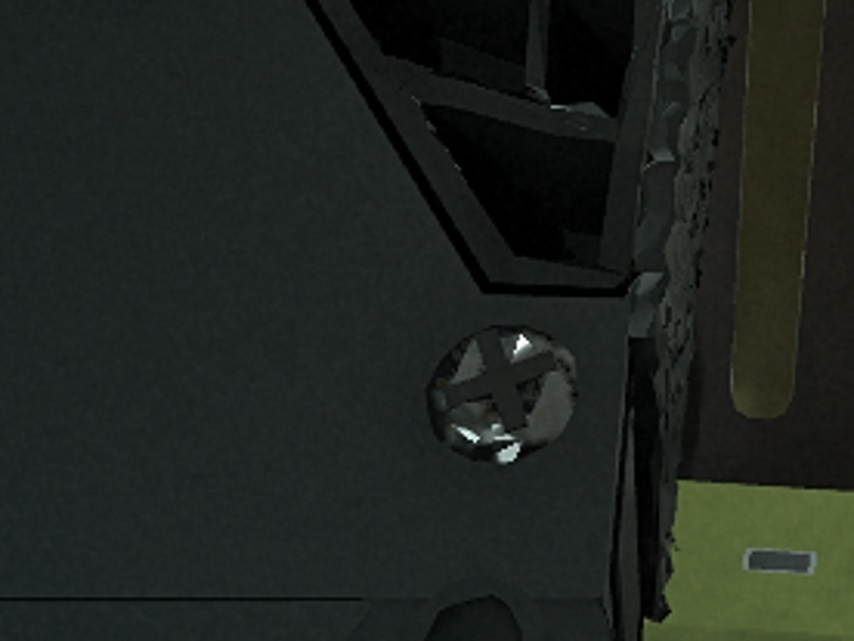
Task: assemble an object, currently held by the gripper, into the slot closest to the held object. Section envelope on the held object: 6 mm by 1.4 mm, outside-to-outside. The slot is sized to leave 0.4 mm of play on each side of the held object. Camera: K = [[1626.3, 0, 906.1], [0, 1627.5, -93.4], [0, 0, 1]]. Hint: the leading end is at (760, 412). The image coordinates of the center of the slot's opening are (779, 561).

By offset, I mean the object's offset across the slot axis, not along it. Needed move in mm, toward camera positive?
-1.4 mm
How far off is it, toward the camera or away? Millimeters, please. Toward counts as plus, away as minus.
+1.4 mm
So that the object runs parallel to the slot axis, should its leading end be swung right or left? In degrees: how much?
5 degrees right
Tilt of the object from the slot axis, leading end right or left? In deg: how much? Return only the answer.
5 degrees left
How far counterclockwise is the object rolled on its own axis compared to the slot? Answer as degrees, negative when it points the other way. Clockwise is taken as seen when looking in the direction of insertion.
+1
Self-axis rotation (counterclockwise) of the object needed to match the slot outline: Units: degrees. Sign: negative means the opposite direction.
-1
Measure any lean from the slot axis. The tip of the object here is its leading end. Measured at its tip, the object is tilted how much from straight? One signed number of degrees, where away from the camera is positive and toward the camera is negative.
-5°
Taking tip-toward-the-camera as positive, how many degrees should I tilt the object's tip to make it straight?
-5 degrees
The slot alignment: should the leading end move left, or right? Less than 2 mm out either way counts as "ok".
ok
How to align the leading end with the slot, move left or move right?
Right
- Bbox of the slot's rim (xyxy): [747, 549, 811, 572]
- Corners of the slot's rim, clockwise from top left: (750, 549), (811, 553), (809, 572), (747, 568)
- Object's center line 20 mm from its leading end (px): (769, 270)
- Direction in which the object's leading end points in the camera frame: [-0.09, 0.82, 0.57]
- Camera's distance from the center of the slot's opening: 19.4 cm
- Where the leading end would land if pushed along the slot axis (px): (770, 574)
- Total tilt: 7 degrees
